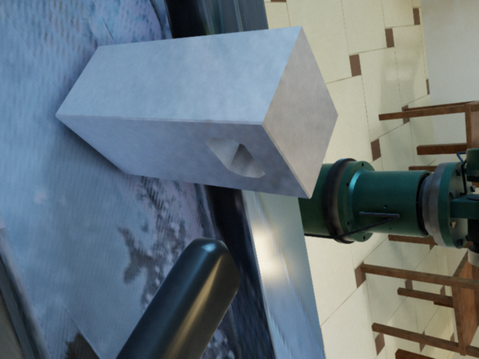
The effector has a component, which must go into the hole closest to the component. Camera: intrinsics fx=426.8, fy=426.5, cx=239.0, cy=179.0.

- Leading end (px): (221, 250)
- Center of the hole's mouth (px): (235, 158)
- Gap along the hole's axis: 24.2 mm
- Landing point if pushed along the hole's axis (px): (255, 166)
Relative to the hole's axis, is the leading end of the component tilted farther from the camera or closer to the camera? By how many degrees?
Farther, 14°
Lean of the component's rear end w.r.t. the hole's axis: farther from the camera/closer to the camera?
Closer
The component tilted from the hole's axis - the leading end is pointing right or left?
Right
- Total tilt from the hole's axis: 16°
